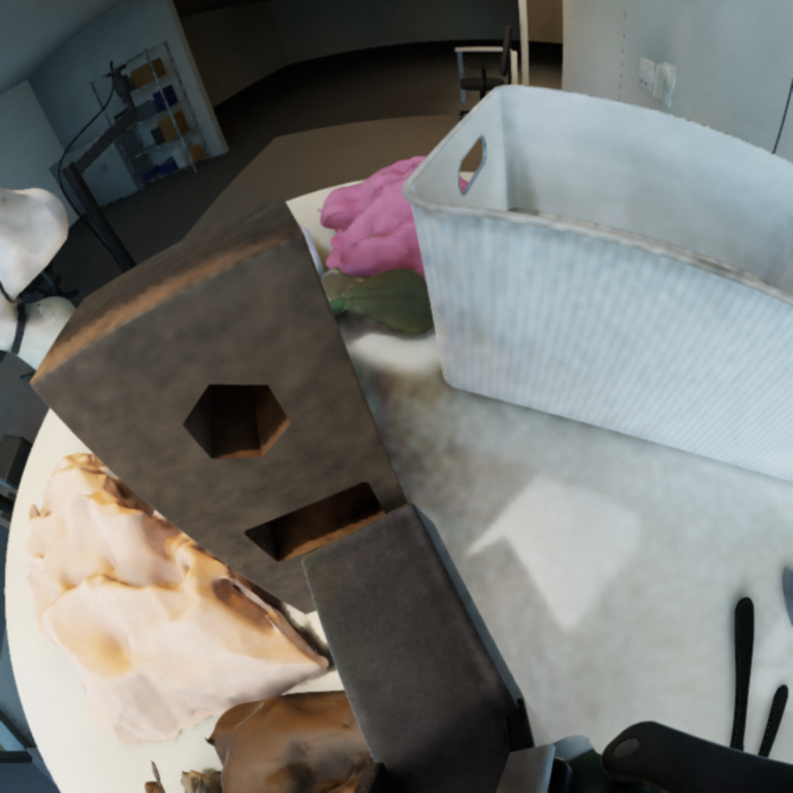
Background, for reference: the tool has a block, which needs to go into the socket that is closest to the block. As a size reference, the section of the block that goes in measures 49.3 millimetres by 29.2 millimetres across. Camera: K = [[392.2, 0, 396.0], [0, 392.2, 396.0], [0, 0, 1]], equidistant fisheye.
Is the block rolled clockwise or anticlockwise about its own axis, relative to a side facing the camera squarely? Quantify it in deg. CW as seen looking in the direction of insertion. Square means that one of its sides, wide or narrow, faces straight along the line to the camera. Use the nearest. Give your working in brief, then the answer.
Across its leading end, its midline runs from [317, 563] to [421, 509]
Square to the camera, that would run from [310, 558] to [424, 516]
So it's rolled about 17° anticlockwise
Answer: Anticlockwise, 17°

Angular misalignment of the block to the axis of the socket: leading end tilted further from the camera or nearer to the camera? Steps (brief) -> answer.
If it were straight, the block would be seen about 62° from end-on
It's seen about 67° from end-on
Its rear end leans 67 - 62 = 5° further from the camera, so its leading end points nearer to the camera
Answer: Nearer

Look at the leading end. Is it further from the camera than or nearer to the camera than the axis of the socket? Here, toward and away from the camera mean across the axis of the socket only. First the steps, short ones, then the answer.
Leading end at [368, 538], socket at [318, 526]
Gap along the axis ≈ 7.1 mm
Pushed straight in, it lands at [362, 524]
Its miss has a component of 11.0 px further from the camera
Scale that way ≈ 1.31 px/mm
Offset = 11.0 / 1.31 = 8.4 mm
Answer: Further

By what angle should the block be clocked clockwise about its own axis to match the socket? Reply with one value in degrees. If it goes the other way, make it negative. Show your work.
Across its leading end, its midline runs from [317, 563] to [421, 509]
Matched to the socket, that would run from [312, 560] to [424, 513]
So it's rolled about 11° anticlockwise
Answer: 11

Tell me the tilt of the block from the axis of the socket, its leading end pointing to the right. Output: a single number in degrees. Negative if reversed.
-1

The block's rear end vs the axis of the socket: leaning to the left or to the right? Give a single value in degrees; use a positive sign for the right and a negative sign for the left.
1
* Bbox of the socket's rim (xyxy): [241, 480, 387, 562]
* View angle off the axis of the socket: 58°
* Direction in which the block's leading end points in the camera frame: [-0.37, -0.67, 0.64]
